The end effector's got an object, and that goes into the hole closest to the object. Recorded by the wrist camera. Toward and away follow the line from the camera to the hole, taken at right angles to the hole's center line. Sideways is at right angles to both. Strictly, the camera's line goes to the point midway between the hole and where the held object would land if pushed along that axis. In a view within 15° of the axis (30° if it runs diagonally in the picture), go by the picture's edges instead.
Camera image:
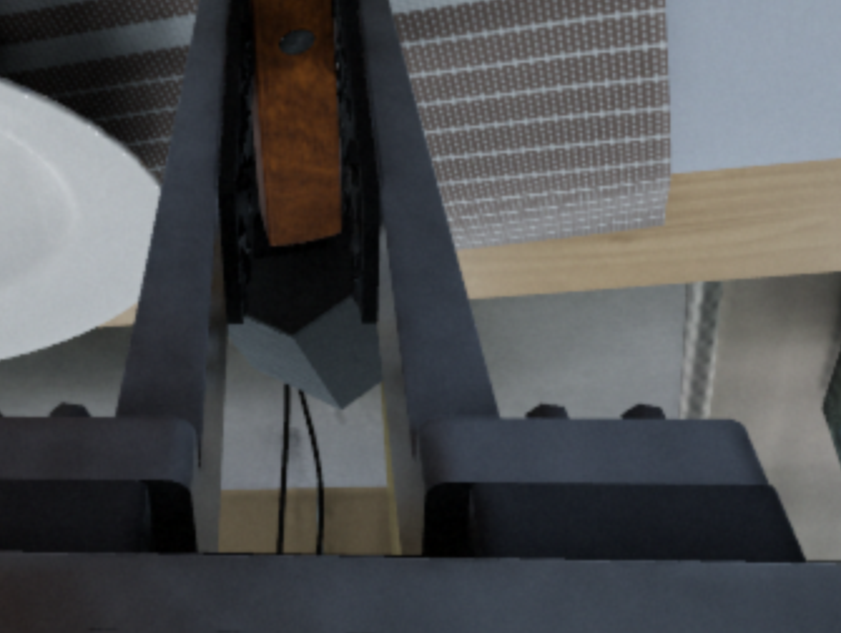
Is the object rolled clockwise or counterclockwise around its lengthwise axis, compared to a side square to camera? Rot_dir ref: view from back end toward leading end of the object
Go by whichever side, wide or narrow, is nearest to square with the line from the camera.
Counterclockwise
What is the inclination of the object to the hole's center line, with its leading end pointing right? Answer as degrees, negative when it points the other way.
-14
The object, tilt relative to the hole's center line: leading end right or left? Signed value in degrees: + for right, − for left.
-14
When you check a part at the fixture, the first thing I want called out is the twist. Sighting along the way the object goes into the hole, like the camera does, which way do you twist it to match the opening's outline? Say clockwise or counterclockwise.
clockwise
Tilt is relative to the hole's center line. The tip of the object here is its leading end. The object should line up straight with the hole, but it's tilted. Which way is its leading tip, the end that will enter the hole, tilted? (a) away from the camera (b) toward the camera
a
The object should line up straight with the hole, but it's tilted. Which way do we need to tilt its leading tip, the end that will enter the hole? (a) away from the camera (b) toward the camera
b
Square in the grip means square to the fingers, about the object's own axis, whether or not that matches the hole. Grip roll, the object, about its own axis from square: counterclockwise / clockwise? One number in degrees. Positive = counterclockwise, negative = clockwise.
12
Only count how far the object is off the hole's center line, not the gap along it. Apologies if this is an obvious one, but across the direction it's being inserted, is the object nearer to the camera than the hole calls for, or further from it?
nearer
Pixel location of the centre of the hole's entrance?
(292, 230)
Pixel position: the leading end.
(303, 222)
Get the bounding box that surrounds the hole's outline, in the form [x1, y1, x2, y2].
[253, 203, 332, 258]
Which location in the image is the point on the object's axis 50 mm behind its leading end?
(293, 61)
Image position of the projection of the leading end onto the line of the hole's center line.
(284, 217)
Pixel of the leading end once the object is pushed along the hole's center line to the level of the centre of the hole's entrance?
(311, 235)
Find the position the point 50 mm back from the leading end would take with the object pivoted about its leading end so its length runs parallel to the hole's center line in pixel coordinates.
(215, 69)
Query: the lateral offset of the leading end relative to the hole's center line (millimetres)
4.4 mm
